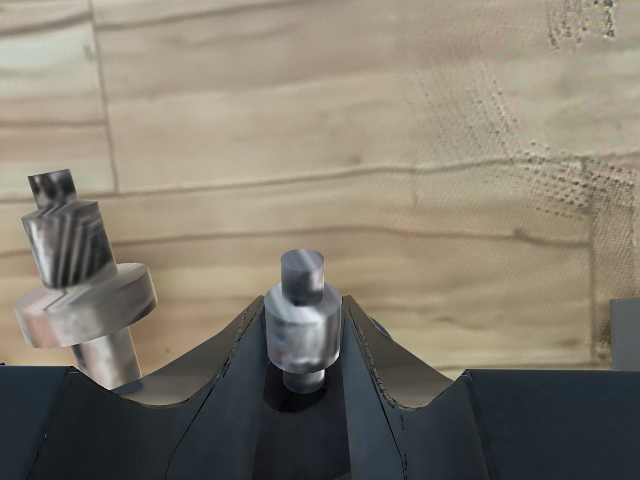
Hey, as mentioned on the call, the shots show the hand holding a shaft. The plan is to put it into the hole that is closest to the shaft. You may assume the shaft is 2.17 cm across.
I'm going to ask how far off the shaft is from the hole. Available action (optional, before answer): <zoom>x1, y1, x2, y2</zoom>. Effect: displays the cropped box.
<zoom>190, 210, 450, 470</zoom>
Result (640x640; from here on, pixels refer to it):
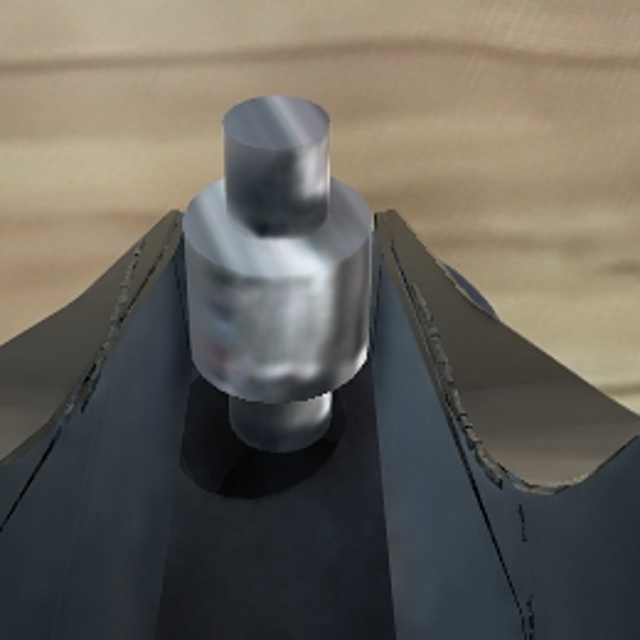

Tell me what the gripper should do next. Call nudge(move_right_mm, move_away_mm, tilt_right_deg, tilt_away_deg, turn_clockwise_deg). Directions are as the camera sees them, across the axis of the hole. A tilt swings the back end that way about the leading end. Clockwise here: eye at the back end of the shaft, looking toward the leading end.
nudge(-2.7, 4.4, -14, -7, 0)

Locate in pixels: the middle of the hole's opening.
(258, 417)

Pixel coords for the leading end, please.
(280, 414)

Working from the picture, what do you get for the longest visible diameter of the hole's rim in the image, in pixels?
183 px

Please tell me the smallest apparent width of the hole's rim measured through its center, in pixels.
146 px

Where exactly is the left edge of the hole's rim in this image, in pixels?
(172, 452)

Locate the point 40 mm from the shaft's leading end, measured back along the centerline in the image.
(276, 145)

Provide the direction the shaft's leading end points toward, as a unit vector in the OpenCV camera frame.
[0.00, 0.88, 0.47]

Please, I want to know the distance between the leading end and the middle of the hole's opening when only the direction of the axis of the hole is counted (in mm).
4.5 mm

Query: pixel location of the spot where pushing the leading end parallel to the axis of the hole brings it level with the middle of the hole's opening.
(287, 435)
